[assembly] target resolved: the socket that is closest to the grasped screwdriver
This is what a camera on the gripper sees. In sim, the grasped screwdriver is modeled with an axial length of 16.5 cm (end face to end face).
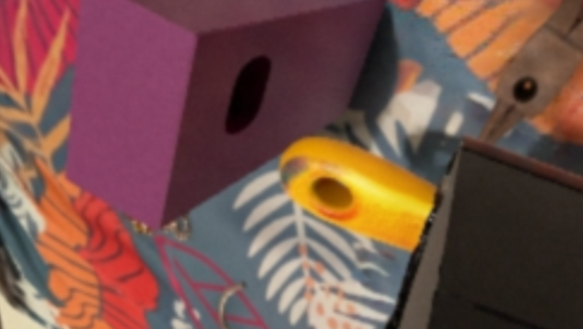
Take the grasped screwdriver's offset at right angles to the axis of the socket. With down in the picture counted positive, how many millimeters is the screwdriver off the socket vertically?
9 mm

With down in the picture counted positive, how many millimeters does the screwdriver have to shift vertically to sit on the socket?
-9 mm

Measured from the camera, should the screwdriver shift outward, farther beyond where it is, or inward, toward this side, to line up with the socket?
Inward

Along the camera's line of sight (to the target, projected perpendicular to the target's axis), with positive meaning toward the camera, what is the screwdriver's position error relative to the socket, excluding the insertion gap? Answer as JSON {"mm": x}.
{"mm": -4}

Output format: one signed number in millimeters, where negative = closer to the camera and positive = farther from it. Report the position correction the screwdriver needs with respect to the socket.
-4

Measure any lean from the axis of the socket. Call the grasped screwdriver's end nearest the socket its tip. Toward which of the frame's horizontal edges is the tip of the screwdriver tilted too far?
Toward the bottom edge

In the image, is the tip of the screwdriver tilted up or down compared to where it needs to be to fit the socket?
down

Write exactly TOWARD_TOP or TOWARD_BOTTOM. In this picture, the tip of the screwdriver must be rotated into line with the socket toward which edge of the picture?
TOWARD_TOP
